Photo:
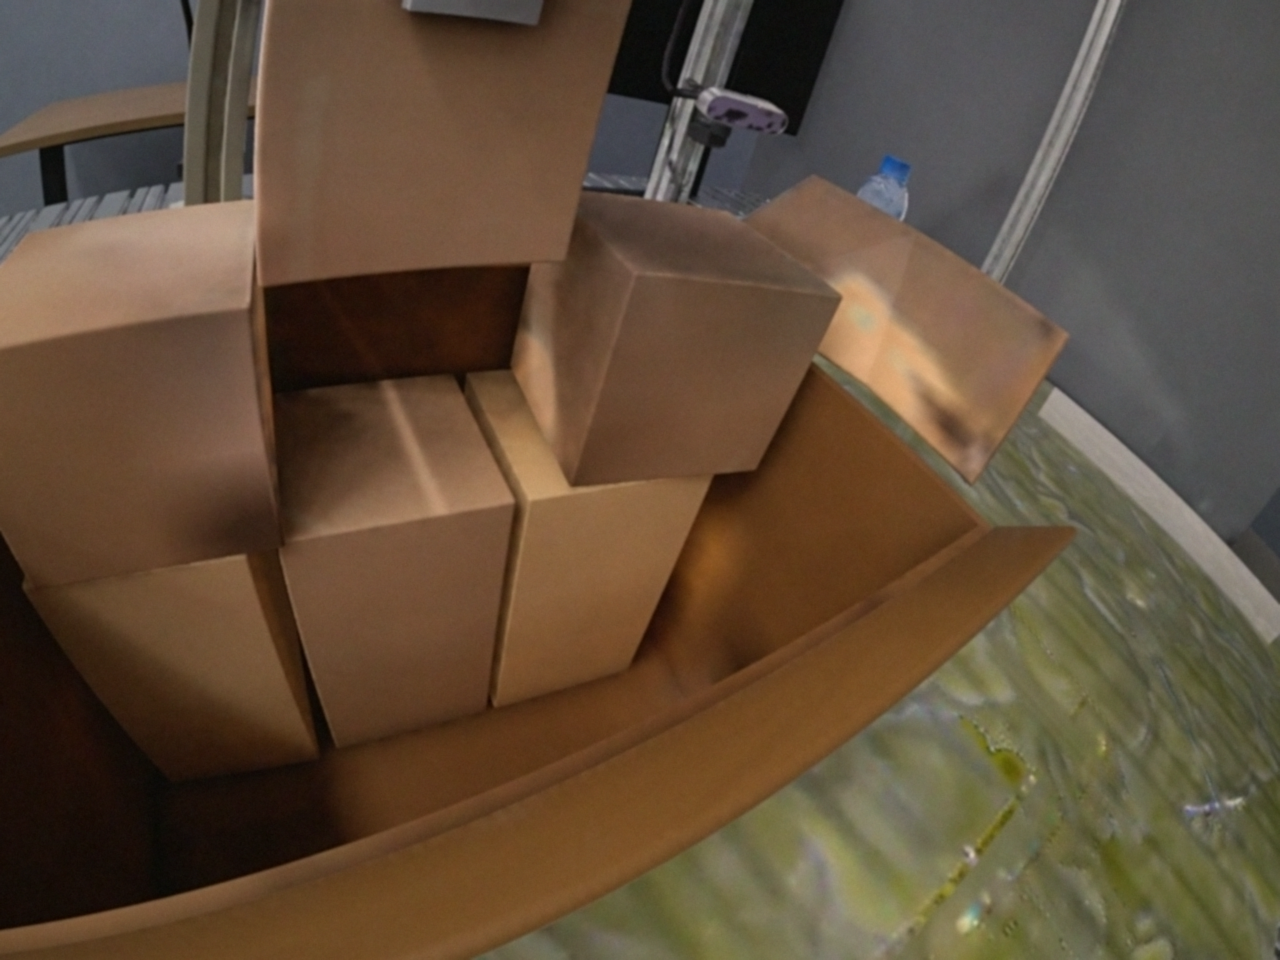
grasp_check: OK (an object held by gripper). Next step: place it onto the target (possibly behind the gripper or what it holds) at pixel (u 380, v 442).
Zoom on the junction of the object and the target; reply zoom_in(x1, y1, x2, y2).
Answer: zoom_in(120, 0, 910, 790)
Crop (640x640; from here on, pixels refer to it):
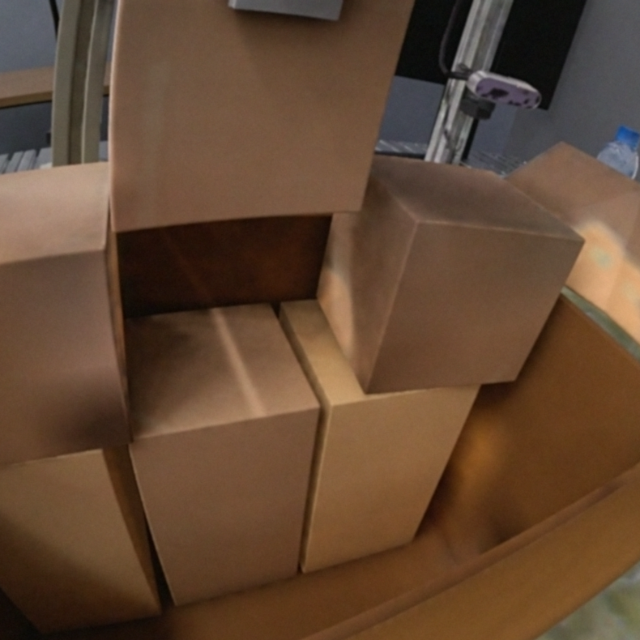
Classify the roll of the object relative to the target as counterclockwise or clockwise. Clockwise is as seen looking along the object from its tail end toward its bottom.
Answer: Counterclockwise
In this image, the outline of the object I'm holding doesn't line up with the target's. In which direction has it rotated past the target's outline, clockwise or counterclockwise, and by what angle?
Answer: Counterclockwise, 3°.
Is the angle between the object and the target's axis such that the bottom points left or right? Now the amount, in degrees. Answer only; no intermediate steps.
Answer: Right, 1°
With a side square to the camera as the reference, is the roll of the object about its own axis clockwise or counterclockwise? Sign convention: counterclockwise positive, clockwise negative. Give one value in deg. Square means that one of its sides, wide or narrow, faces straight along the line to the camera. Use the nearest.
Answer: 13
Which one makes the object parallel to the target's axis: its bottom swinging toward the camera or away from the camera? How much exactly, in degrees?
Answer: Toward, 1°
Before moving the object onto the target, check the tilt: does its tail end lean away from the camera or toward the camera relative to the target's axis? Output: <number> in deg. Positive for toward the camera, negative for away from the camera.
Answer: 1
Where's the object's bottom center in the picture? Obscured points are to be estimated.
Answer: (217, 174)
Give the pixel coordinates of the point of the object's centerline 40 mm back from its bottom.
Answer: (236, 14)
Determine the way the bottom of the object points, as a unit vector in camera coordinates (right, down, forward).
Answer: [-0.25, 0.73, 0.64]
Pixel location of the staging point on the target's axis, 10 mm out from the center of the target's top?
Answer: (210, 331)
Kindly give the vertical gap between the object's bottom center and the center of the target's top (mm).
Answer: 58.5 mm
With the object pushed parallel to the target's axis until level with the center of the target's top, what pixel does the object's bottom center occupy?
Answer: (210, 358)
